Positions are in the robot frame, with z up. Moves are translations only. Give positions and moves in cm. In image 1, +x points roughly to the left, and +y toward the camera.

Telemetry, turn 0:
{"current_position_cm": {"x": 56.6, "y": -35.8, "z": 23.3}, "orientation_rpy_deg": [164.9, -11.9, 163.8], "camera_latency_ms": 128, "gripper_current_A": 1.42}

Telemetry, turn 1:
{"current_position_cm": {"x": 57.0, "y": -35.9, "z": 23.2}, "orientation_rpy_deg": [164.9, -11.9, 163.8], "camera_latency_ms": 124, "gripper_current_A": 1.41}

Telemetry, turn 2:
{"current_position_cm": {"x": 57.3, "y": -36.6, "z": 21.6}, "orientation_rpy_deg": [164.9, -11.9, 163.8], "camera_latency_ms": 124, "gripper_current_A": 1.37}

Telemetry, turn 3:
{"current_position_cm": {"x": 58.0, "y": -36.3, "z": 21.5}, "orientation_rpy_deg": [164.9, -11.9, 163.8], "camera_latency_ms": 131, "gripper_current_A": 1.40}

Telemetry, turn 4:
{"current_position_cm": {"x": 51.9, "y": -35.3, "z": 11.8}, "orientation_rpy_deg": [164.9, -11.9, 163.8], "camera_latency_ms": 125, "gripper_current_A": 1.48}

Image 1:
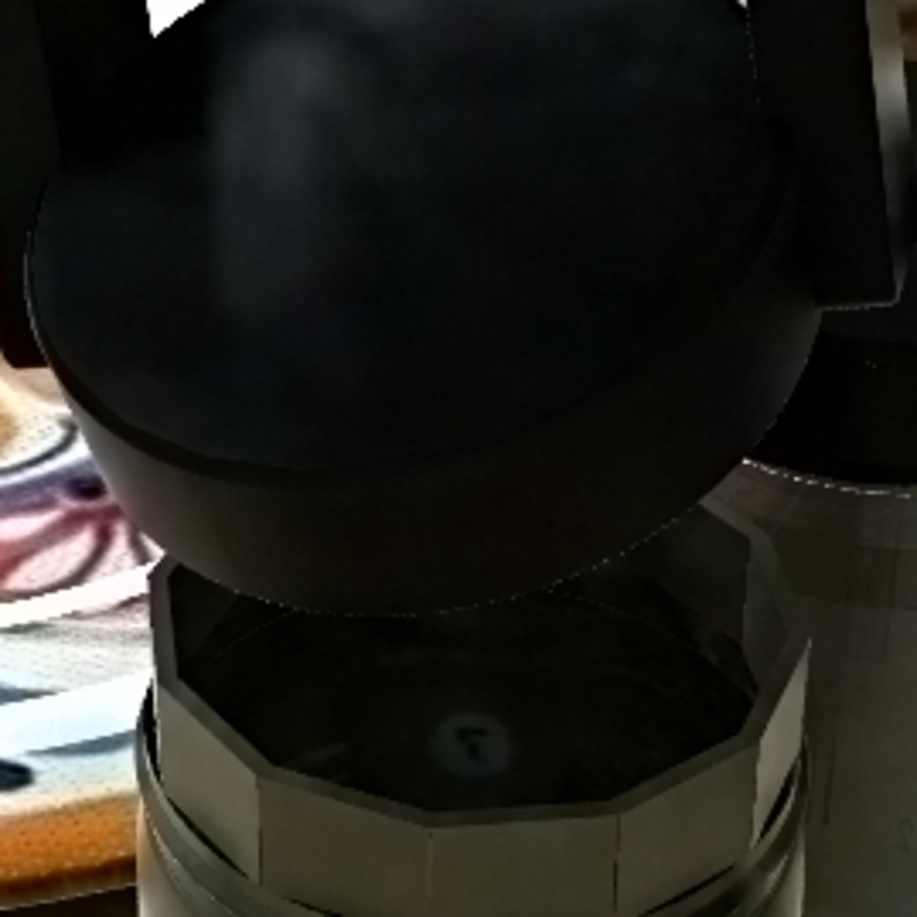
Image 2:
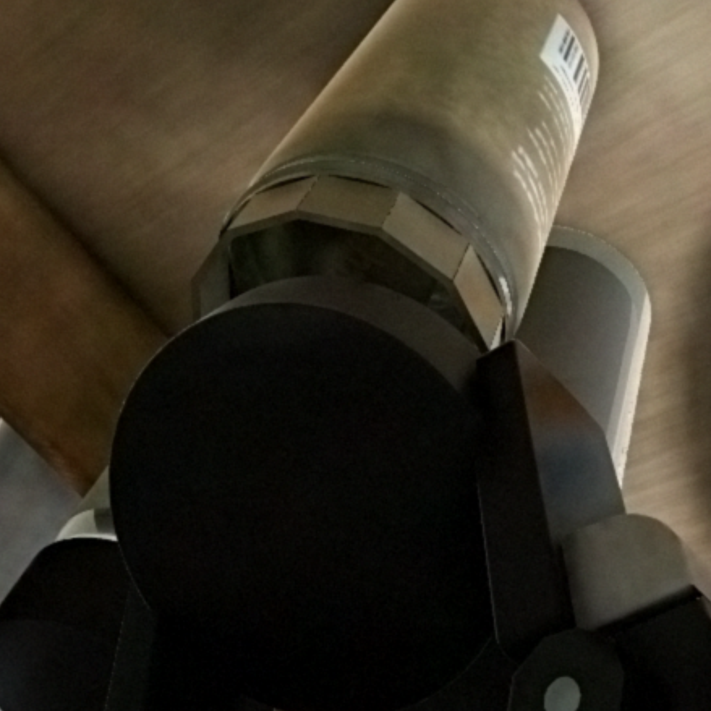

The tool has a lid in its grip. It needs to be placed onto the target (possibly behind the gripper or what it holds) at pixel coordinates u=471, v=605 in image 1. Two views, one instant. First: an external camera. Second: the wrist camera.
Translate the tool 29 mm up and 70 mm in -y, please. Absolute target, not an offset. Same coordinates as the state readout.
{"x": 51.9, "y": -42.3, "z": 14.7}

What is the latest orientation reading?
[164.9, -11.9, 163.8]

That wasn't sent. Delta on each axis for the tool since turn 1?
{"x": -5.1, "y": 0.6, "z": -11.4}
